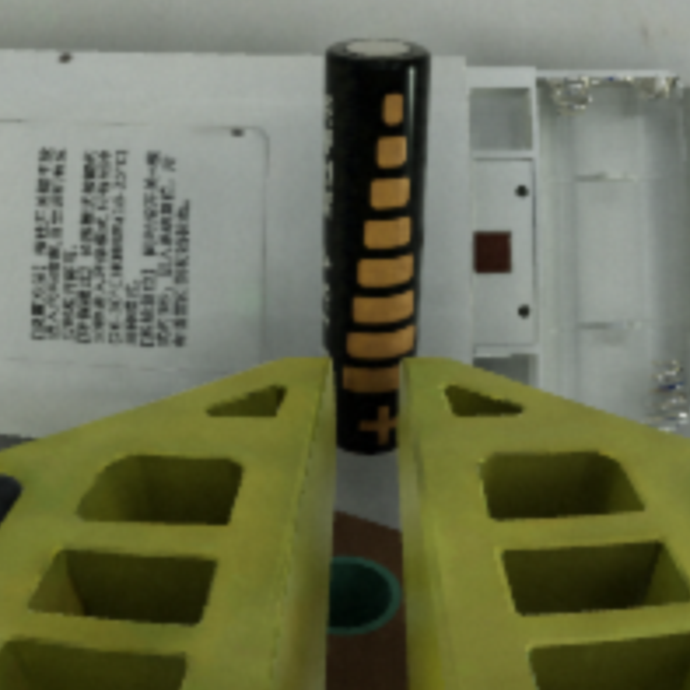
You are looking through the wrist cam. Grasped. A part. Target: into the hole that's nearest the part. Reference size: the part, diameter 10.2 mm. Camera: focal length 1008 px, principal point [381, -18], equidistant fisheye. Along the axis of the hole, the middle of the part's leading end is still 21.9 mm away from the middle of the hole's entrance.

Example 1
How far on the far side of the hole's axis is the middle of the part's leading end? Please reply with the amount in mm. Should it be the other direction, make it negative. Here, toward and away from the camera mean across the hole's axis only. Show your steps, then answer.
Leading end at [367, 438], hole at [345, 594]
Gap along the axis ≈ 21.9 mm
Pushed straight in, it lands at [366, 569]
Its miss has a component of 24.5 px further from the camera
Scale that way ≈ 5.84 px/mm
Offset = 24.5 / 5.84 = 4.2 mm
=> 4.2
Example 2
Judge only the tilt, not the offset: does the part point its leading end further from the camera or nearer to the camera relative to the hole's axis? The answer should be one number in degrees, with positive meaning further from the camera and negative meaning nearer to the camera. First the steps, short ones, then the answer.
If it were straight, the part would be seen about 50° from end-on
It's seen about 54° from end-on
Its back end leans 54 - 50 = 4° further from the camera, so its leading end points nearer to the camera
=> -4
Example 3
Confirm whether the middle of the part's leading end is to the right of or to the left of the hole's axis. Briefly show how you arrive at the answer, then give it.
Leading end at [367, 438], hole at [345, 594]
Gap along the axis ≈ 21.9 mm
Pushed straight in, it lands at [366, 569]
Its miss has a component of 21.7 px to the right
Scale that way ≈ 8.35 px/mm
Offset = 21.7 / 8.35 = 2.6 mm
=> Right
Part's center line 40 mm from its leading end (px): [376, 94]
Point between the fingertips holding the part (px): [369, 376]
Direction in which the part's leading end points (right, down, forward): [-0.03, 0.98, 0.17]
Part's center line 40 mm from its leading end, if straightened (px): [370, 103]
